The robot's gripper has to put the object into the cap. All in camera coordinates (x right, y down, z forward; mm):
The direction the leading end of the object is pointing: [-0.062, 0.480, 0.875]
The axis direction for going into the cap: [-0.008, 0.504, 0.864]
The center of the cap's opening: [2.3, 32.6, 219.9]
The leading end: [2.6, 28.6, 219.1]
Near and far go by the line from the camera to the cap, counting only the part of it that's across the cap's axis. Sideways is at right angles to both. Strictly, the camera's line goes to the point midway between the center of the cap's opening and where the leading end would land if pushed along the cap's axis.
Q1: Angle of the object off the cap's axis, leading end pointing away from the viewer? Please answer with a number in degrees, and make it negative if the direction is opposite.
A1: 1

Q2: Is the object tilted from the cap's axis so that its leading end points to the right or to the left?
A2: left

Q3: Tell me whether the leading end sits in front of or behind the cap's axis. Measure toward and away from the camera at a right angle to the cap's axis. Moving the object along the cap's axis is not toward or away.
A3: behind
